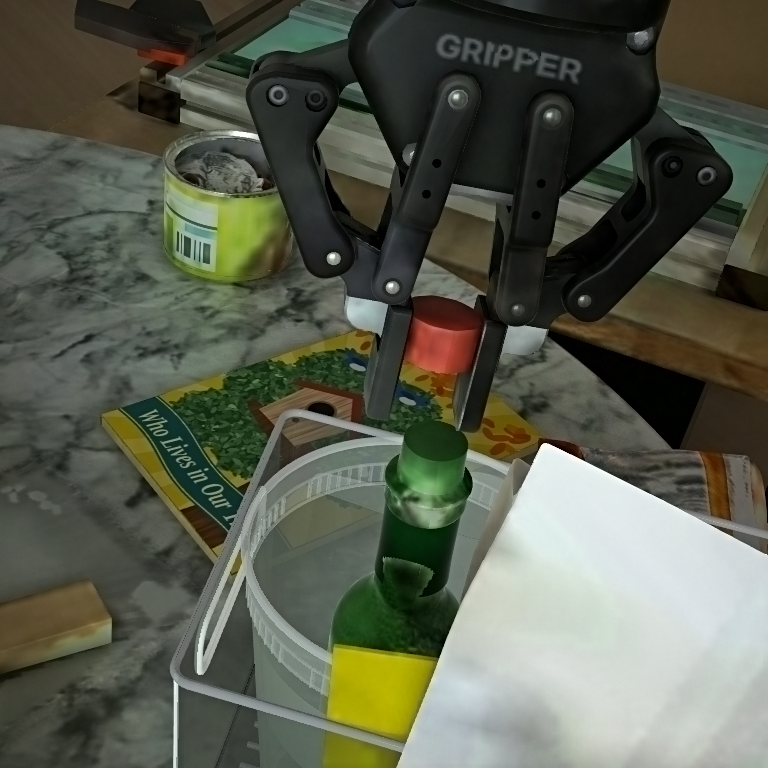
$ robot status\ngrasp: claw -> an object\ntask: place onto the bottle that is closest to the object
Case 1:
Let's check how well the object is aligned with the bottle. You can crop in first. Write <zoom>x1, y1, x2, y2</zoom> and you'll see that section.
<zoom>320, 290, 530, 500</zoom>
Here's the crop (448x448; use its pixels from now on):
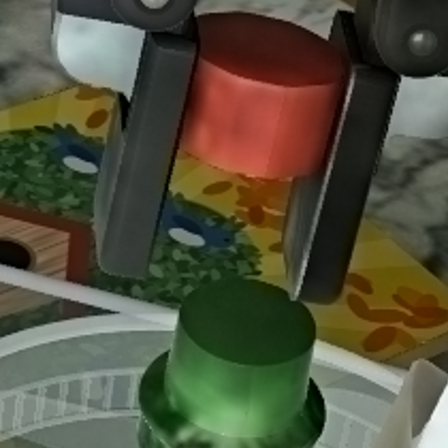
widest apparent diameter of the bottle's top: 139 px
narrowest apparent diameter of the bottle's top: 87 px
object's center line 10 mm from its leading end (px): (259, 75)
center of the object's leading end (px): (243, 139)
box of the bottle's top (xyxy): [179, 277, 316, 366]
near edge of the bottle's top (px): (240, 365)
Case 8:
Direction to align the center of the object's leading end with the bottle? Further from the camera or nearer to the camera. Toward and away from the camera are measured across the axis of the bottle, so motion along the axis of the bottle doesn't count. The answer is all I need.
nearer
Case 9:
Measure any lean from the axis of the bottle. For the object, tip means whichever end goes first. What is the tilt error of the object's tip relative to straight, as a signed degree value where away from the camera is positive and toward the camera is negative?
-9°
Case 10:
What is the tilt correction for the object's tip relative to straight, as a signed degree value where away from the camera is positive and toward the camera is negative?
+9°
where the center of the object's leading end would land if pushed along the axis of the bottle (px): (214, 304)
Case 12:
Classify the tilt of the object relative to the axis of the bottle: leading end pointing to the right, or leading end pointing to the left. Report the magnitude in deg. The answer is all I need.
left, 4 degrees
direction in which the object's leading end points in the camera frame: [-0.20, 0.87, 0.46]
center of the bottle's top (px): (247, 320)
